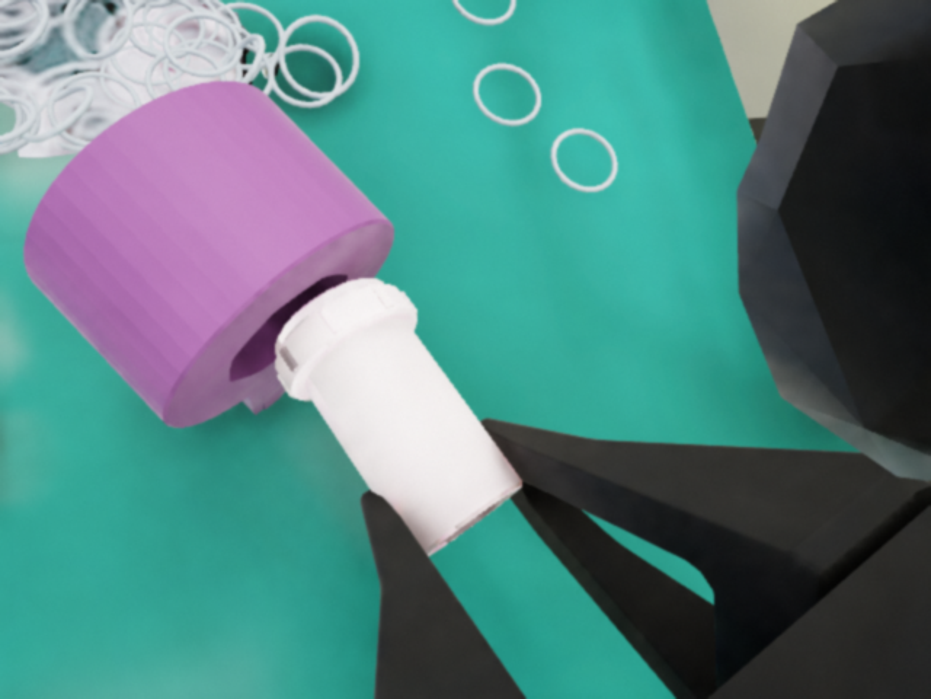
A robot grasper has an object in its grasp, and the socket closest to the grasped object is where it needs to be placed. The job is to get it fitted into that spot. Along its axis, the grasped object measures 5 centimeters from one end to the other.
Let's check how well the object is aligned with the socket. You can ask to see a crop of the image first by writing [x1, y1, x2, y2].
[200, 130, 650, 580]
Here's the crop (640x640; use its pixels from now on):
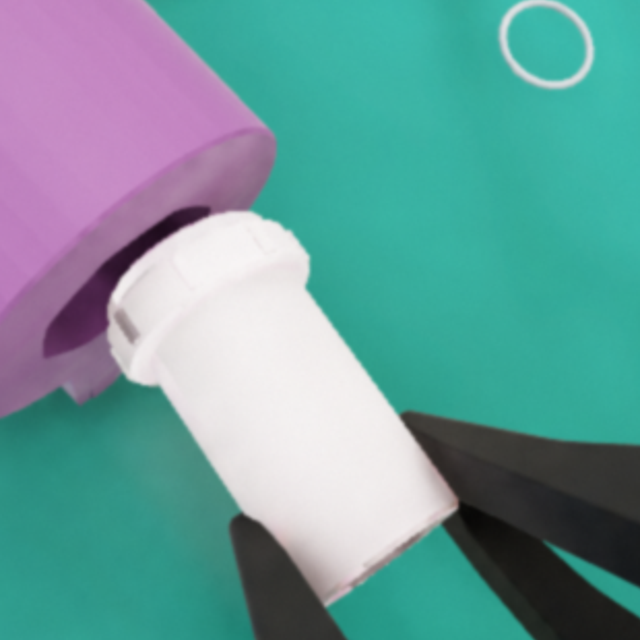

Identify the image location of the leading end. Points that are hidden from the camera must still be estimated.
(187,269)

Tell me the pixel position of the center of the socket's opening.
(128,281)

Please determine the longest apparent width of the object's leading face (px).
184

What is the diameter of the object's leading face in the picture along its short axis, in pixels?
74

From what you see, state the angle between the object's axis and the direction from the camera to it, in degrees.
66

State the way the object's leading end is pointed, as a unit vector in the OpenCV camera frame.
[-0.58, -0.77, 0.26]

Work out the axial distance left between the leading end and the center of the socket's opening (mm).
4.1

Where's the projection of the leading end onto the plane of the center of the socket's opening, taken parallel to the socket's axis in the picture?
(167,249)

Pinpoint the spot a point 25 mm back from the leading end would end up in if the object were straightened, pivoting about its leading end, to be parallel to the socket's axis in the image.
(305,392)

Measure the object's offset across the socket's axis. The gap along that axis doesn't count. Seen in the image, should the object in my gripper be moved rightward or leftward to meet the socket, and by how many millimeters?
Leftward, 7.2 mm

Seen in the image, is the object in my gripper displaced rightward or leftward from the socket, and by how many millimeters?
Rightward, 7.2 mm

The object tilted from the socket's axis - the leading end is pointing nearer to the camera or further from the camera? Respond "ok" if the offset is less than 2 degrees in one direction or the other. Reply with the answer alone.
further

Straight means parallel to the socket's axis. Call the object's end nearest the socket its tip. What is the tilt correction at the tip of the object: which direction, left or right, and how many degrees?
Left, 9°

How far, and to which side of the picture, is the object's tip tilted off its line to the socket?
9° to the right
